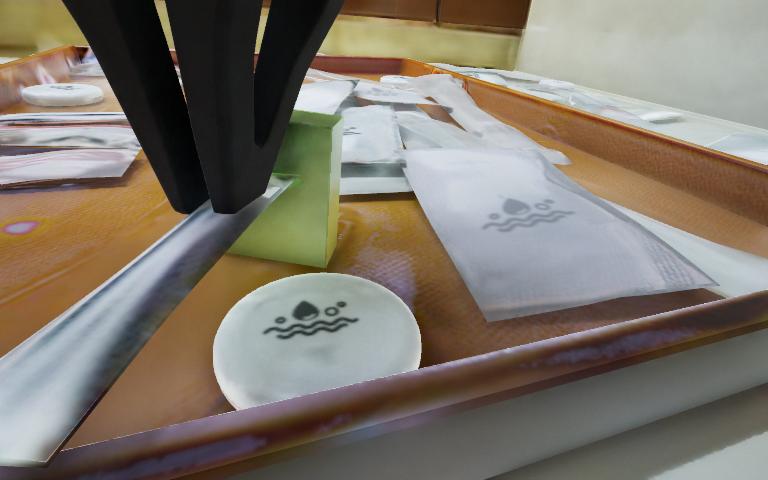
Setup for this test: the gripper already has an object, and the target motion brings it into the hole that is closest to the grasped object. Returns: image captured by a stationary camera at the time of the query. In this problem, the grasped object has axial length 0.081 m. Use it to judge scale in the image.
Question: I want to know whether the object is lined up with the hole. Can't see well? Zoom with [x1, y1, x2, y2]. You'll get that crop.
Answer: [160, 120, 370, 330]
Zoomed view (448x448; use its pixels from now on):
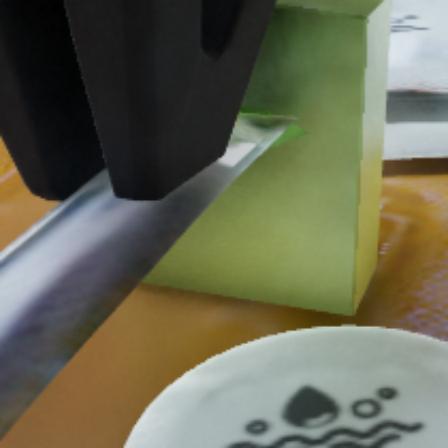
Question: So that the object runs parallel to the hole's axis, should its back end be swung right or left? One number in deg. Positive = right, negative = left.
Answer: 0
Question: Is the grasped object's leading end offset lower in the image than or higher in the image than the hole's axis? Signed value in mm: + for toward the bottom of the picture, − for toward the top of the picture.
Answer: -2.1
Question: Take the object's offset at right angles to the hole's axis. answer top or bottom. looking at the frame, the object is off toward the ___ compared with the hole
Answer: top
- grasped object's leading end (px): (232, 111)
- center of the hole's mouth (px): (238, 127)
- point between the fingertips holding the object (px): (127, 196)
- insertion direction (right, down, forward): [0.12, -0.48, 0.87]
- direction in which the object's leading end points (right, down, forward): [0.12, -0.48, 0.87]
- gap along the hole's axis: 0.2 mm
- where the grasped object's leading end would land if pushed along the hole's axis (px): (233, 110)
